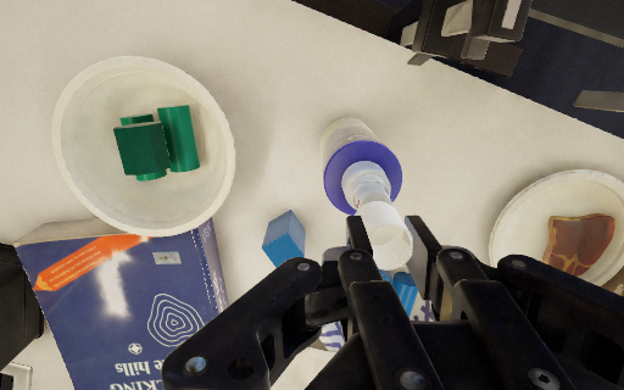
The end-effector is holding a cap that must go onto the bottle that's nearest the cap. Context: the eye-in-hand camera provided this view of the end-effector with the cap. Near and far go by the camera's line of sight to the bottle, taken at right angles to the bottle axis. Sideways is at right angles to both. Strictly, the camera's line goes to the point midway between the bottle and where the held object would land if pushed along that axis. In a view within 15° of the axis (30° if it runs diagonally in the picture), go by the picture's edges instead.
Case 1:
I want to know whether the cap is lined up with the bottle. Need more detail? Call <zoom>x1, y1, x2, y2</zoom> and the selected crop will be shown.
<zoom>290, 150, 420, 280</zoom>
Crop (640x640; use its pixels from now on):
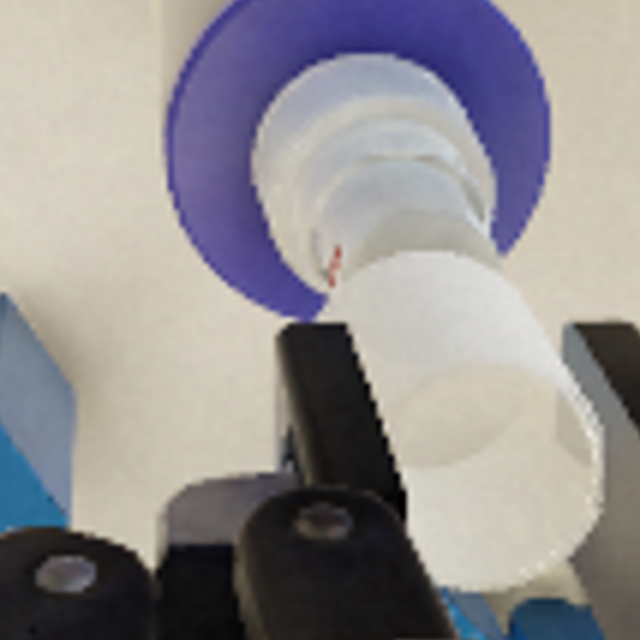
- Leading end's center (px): (422,365)
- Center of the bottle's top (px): (423,291)
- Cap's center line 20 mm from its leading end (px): (460,432)
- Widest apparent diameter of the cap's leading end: 238 px
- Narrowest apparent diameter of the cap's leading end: 222 px
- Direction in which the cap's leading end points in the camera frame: [0.00, -0.23, 0.97]
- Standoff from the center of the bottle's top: 2.0 mm
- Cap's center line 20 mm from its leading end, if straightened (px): (456,451)
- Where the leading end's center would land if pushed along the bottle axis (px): (419,357)
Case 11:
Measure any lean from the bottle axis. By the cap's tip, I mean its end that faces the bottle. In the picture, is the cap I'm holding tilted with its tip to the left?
Yes
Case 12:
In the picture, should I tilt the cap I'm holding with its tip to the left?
No
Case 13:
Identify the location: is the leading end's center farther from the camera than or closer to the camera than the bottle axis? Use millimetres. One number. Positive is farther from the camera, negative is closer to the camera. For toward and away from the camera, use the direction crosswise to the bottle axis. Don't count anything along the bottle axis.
6.9
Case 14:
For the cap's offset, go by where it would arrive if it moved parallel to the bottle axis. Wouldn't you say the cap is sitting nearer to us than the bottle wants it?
No
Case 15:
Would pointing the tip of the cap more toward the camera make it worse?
No
